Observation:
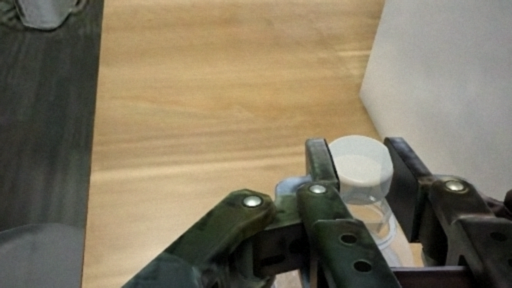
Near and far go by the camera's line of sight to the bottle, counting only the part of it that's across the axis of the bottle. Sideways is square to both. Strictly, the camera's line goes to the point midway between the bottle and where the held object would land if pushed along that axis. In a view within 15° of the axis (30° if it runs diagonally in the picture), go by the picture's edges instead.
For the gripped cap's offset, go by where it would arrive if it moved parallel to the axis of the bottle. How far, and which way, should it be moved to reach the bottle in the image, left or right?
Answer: 7.6 mm right
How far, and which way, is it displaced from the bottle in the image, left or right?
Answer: 7.6 mm left
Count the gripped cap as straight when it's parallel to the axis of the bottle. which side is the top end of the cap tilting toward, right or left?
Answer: left
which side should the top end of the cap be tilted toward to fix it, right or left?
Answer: right
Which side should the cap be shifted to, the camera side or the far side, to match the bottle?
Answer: The far side, 5.5 mm.
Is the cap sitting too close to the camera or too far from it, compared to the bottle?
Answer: Too close
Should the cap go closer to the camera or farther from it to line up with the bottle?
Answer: Farther
